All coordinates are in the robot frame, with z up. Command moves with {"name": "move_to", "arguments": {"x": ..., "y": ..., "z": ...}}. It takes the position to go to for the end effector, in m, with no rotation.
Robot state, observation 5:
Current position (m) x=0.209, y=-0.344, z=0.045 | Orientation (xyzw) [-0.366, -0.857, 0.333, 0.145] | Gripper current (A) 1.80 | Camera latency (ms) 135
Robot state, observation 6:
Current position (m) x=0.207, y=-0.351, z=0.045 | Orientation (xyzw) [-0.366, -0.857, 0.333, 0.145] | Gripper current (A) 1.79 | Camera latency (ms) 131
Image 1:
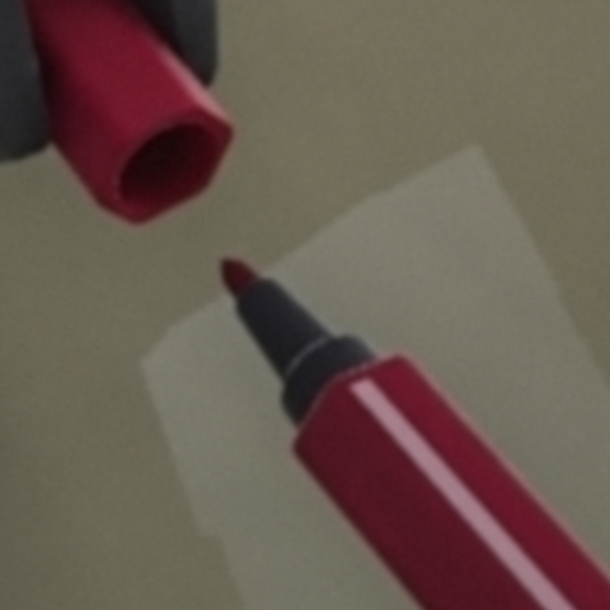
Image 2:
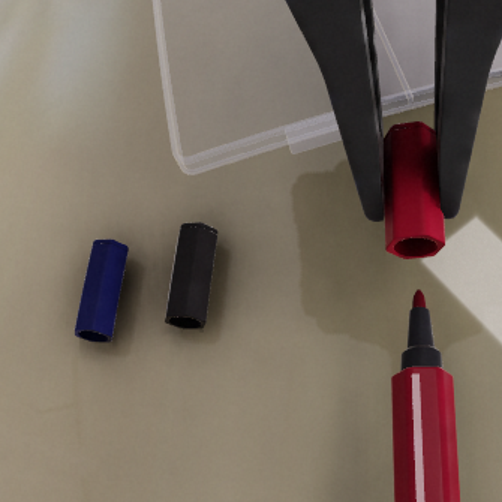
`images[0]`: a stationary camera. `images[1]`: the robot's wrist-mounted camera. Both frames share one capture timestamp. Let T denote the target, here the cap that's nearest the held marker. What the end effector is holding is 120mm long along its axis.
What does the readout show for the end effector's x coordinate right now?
0.207 m
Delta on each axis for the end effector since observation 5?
x=-0.002, y=-0.007, z=0.000
